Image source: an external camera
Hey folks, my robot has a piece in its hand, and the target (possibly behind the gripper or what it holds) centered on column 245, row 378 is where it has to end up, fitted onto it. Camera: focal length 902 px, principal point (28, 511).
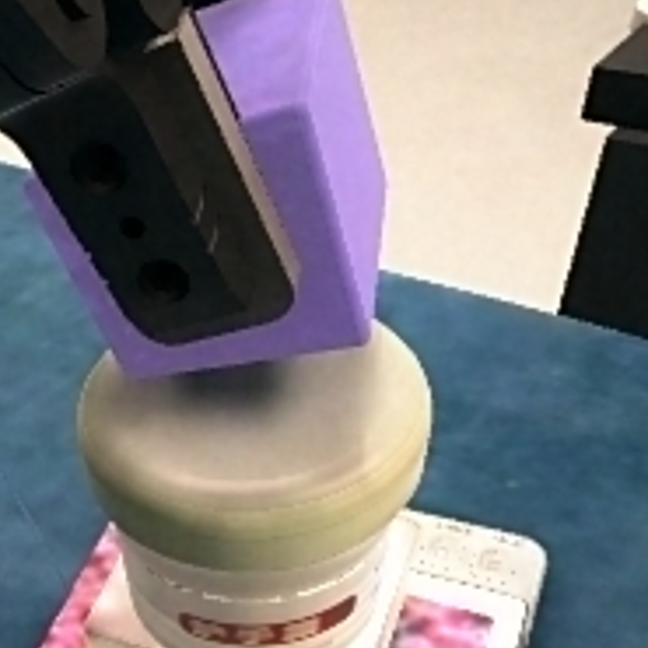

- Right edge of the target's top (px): (414, 369)
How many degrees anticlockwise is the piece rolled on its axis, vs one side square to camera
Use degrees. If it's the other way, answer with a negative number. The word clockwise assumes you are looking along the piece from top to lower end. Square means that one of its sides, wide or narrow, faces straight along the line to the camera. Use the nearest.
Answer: -19
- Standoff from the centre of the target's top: 10.5 mm
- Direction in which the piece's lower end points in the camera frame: [0.45, 0.63, 0.64]
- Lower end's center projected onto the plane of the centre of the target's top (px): (258, 338)
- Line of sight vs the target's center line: 50°
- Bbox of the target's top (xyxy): [91, 286, 413, 492]
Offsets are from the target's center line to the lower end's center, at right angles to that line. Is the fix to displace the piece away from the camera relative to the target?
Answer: No
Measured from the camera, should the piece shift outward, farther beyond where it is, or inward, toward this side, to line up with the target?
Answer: Inward
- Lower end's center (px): (258, 284)
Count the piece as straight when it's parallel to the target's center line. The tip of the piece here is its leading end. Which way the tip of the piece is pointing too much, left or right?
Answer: It points too much to the right.
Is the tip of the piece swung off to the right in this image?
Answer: Yes.
